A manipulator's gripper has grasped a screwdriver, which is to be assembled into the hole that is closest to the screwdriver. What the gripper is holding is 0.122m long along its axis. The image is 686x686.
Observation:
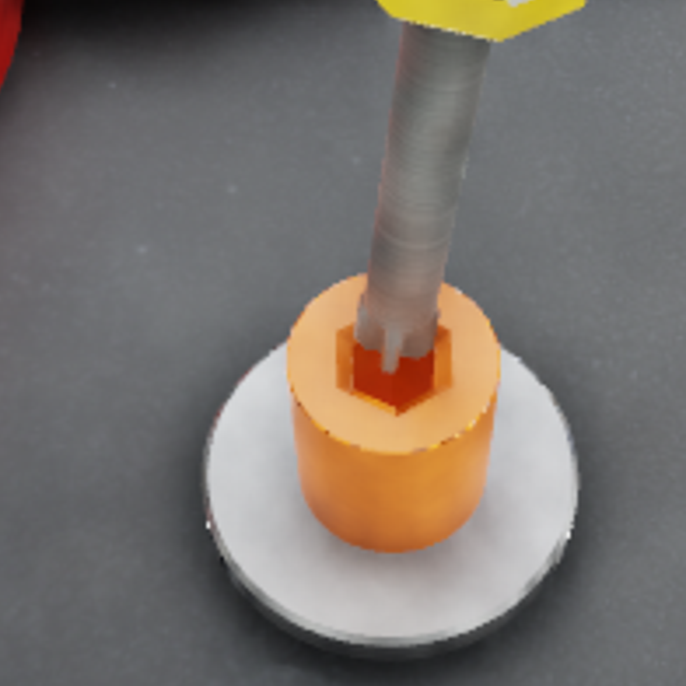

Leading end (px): [392, 349]
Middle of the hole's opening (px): [394, 358]
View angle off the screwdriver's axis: 36°
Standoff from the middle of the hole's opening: 1.9 mm
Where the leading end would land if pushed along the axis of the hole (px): [392, 357]

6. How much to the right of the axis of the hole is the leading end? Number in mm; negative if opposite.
-0.3

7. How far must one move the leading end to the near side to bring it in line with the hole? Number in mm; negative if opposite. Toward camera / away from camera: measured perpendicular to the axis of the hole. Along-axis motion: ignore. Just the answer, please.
0.2

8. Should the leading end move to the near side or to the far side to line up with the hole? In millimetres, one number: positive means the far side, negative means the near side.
-0.2

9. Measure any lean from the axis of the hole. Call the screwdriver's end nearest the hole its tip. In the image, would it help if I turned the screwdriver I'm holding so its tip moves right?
Yes

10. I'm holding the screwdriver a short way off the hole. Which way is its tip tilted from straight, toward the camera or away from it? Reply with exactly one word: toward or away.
toward

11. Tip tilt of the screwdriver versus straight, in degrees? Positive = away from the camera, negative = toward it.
-4°
